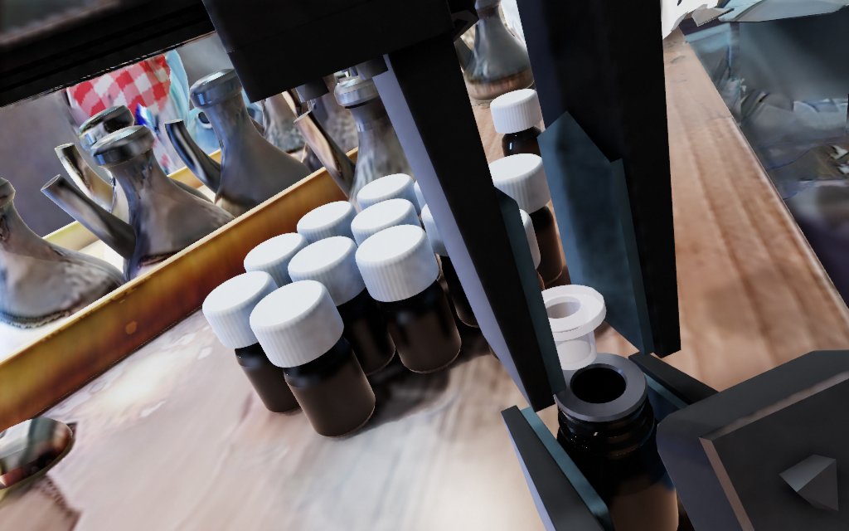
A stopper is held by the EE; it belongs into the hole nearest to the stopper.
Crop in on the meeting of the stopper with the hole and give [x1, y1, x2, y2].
[520, 250, 670, 400]
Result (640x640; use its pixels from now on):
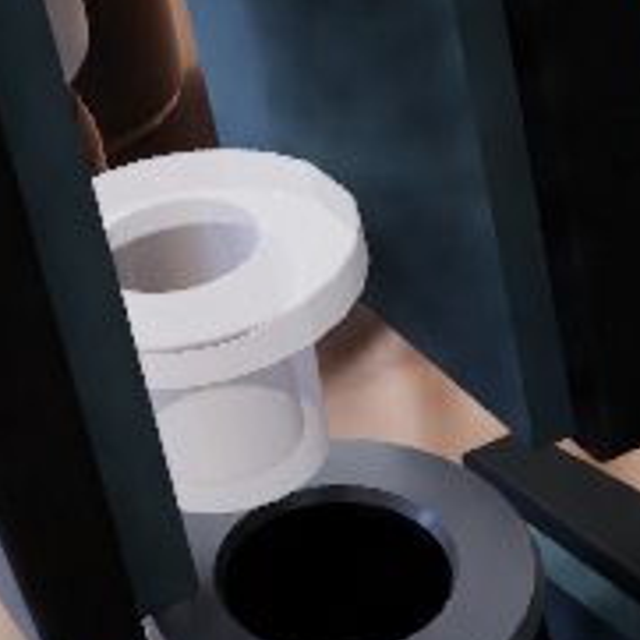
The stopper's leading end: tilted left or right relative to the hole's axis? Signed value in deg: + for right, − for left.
1
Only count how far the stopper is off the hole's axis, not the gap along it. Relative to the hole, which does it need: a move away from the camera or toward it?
toward
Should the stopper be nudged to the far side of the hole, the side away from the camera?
No
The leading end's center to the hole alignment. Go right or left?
right
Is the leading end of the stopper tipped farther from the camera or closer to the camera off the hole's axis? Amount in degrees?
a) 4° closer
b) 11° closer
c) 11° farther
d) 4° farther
a
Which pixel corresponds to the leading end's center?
(227,449)
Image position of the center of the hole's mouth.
(334,567)
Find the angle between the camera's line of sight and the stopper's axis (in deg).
53
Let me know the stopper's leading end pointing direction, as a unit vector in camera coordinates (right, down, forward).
[0.31, 0.86, 0.40]
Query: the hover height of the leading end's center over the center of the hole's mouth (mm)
5
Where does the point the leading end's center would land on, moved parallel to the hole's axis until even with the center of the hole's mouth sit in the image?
(244,527)
